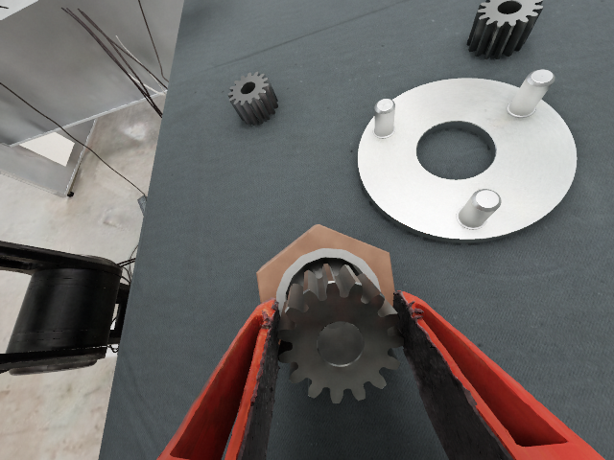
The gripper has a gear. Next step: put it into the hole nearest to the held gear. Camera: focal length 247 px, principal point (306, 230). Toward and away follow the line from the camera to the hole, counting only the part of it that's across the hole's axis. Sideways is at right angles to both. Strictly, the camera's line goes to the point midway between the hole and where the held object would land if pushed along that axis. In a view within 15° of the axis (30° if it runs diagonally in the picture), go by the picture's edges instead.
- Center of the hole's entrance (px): (329, 301)
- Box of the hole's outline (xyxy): [285, 257, 373, 345]
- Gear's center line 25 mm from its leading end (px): (340, 343)
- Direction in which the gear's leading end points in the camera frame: [0.01, -0.09, 1.00]
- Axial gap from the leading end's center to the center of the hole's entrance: 13.0 mm
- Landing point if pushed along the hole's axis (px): (328, 302)
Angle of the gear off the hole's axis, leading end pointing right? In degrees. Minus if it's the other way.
6
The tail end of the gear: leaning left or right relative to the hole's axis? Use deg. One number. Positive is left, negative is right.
6
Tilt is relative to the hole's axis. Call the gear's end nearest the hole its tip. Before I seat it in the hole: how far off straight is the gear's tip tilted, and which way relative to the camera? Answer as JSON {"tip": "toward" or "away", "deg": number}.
{"tip": "toward", "deg": 3}
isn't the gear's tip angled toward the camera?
yes
